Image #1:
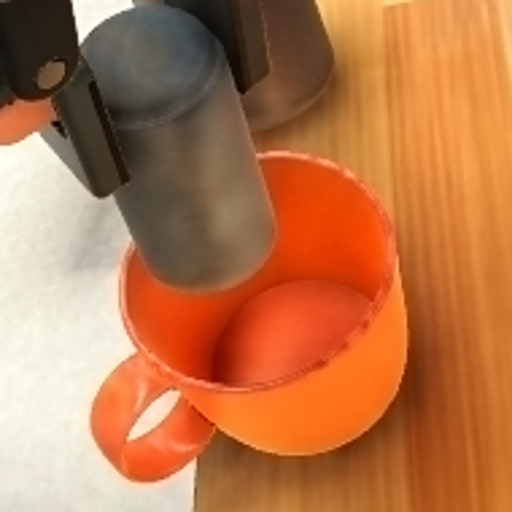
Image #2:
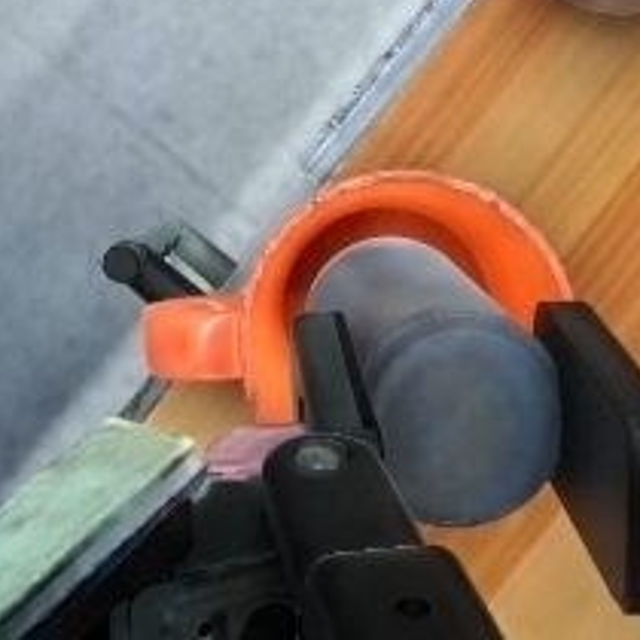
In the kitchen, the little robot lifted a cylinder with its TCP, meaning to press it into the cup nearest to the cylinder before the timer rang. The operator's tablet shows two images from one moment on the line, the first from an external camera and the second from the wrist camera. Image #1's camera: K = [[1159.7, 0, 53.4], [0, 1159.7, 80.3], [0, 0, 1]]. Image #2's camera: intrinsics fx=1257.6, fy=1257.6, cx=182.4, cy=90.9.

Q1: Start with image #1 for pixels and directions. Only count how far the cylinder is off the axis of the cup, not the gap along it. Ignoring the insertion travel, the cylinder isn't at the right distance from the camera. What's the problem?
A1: It's too far from the camera.
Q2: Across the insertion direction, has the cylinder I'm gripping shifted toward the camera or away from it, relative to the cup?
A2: It has shifted away from the camera.
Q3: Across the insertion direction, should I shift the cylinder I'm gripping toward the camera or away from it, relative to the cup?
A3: I should shift it toward the camera.
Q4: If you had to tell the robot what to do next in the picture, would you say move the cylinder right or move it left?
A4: I'd say move it right.
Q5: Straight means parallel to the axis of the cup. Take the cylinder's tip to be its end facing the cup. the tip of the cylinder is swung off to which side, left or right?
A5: left
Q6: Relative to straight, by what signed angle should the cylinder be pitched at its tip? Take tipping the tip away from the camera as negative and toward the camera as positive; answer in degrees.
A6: +5°
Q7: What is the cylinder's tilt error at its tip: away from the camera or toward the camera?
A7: The tip is off by 5° away from the camera.
